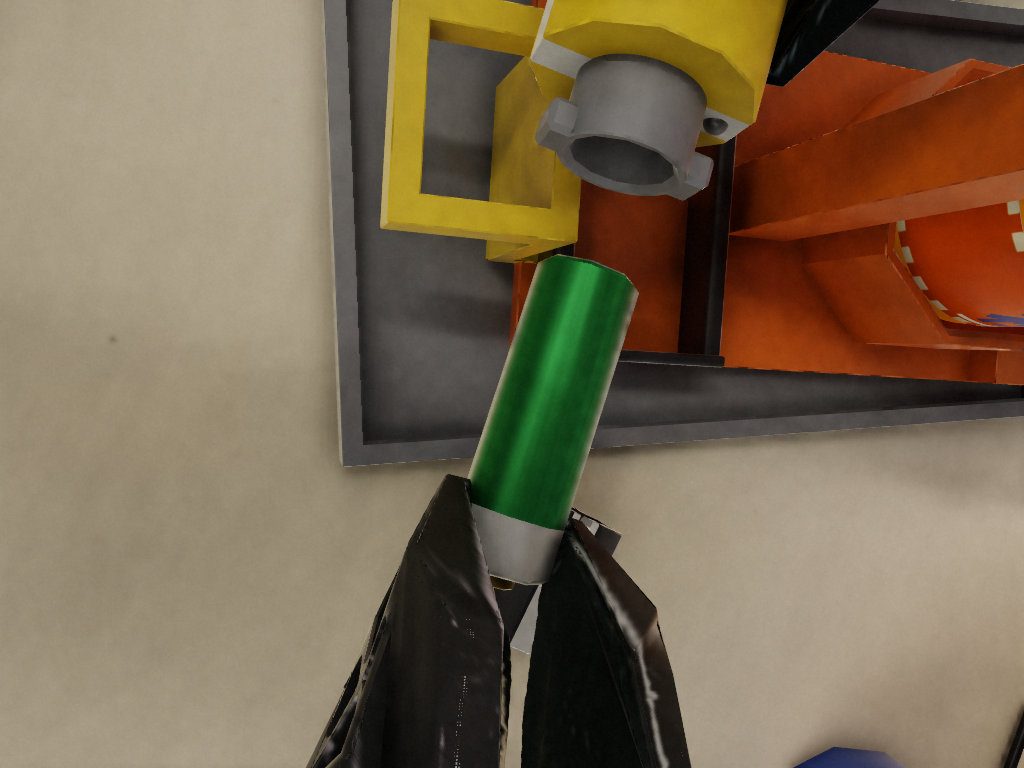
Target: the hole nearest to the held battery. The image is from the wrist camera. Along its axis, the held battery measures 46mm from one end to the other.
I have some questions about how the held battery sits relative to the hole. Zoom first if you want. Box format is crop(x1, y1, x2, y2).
crop(260, 0, 830, 570)
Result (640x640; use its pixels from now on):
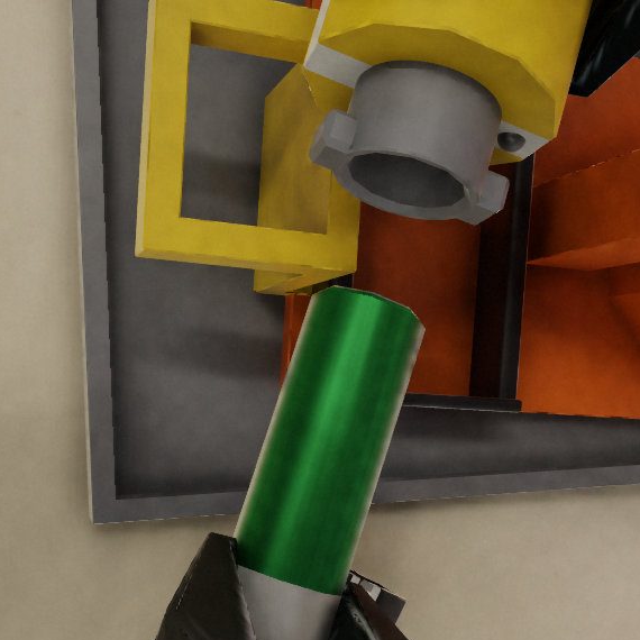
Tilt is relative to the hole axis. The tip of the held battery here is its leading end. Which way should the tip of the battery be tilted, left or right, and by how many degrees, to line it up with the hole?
Left, 1.8 degrees
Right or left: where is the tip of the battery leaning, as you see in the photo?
right
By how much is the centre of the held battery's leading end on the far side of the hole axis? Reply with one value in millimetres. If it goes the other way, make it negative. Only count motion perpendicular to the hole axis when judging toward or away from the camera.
-1.9
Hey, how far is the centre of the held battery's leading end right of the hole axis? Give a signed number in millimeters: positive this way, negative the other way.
0.1
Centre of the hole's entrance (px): (403, 187)
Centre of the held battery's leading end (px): (370, 306)
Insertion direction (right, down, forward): [0.28, -0.95, 0.11]
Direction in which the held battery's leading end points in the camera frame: [0.31, -0.95, 0.09]
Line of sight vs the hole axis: 66.6 degrees
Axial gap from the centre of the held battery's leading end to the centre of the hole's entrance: 17.3 mm
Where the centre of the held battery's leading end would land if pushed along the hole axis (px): (405, 181)
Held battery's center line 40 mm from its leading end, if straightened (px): (283, 611)
